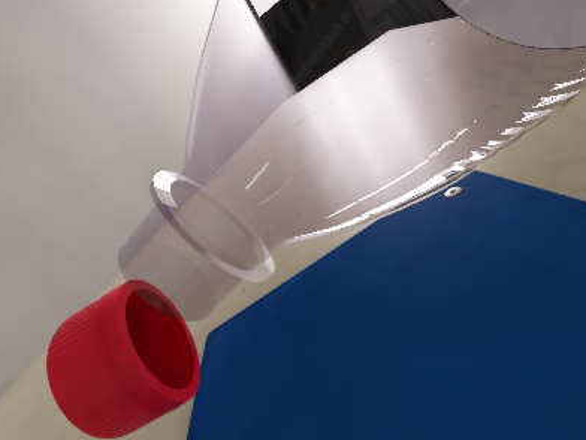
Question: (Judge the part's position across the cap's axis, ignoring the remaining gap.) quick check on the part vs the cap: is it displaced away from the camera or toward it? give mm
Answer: toward the camera, 4 mm

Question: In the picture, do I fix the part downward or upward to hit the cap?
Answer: Fix it downward in the picture.

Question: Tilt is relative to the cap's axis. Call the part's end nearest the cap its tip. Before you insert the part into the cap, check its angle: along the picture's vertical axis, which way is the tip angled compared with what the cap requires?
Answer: Down

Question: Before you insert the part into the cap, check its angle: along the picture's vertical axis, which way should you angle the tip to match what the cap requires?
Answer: Up

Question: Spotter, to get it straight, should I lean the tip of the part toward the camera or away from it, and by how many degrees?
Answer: Toward the camera, 14°

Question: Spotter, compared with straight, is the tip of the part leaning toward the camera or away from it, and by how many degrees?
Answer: Away from the camera, 14°

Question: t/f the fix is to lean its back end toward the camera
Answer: false
